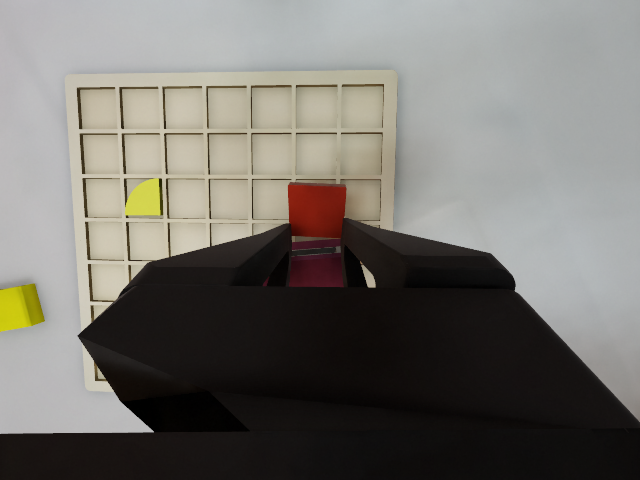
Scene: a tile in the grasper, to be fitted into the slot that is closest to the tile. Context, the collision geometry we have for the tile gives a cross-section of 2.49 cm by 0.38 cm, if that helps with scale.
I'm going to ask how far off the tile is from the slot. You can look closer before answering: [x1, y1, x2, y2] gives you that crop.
[250, 150, 370, 270]
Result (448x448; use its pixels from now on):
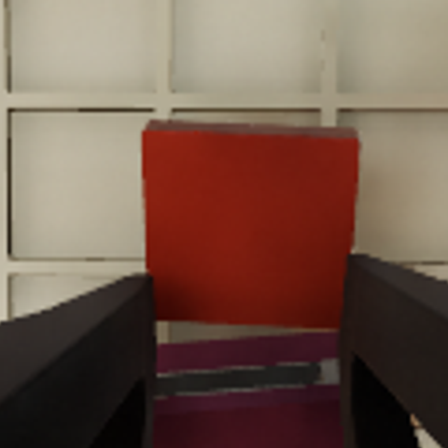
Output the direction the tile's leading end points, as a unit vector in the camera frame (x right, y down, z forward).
[-0.02, 0.86, 0.51]
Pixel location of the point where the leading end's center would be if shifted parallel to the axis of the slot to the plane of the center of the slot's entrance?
[250, 380]
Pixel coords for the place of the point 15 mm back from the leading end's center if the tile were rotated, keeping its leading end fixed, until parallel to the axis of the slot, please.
[242, 209]
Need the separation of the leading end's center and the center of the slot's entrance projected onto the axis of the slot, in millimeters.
9.4
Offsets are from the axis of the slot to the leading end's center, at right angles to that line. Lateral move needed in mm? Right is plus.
-3.4 mm
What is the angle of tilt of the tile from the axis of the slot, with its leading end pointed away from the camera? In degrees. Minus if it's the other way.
0
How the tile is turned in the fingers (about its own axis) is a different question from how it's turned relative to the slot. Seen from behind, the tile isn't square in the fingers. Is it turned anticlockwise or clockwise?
clockwise
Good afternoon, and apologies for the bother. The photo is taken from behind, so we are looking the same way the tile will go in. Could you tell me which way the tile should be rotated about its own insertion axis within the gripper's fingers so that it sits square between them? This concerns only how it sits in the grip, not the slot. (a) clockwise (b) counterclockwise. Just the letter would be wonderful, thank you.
b
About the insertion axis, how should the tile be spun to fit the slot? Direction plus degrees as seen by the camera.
CCW 9°
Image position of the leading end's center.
[248, 318]
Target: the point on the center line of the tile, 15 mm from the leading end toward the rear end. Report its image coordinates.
[249, 208]
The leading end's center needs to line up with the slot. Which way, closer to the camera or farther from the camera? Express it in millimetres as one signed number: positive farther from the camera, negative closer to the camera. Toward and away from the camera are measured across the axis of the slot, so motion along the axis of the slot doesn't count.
0.3
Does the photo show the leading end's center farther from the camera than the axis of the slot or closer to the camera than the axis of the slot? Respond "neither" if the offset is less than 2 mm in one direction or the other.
neither
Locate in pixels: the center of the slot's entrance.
[225, 380]
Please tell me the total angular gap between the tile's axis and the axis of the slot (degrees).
3
